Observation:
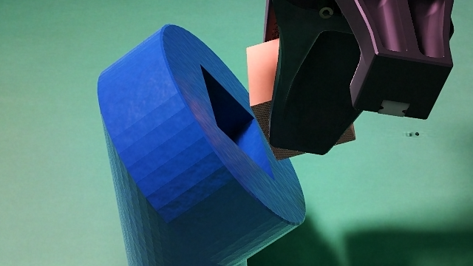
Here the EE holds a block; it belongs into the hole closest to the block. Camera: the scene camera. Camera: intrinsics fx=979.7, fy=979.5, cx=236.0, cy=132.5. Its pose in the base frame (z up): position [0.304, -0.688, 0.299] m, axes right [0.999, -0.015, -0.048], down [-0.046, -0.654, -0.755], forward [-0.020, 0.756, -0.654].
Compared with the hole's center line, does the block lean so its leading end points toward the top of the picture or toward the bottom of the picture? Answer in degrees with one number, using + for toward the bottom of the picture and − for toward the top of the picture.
-18.5
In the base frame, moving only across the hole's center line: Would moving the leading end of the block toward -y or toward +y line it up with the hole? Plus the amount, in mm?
-y, 2.8 mm
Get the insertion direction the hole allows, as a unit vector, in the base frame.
[-0.83, -0.15, -0.54]
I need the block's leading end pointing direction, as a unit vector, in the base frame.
[-0.96, 0.01, -0.30]
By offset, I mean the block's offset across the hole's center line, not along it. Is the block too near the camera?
No
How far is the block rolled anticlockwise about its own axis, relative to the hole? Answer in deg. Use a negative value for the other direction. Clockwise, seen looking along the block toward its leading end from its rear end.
0.9
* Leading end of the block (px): (261, 104)
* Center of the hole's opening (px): (237, 122)
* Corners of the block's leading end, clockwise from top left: (245, 47), (271, 102), (276, 161), (249, 106)
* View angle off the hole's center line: 75.6 degrees
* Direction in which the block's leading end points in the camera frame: [-0.94, 0.26, 0.22]
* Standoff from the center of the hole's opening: 10.3 mm
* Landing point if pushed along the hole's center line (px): (238, 120)
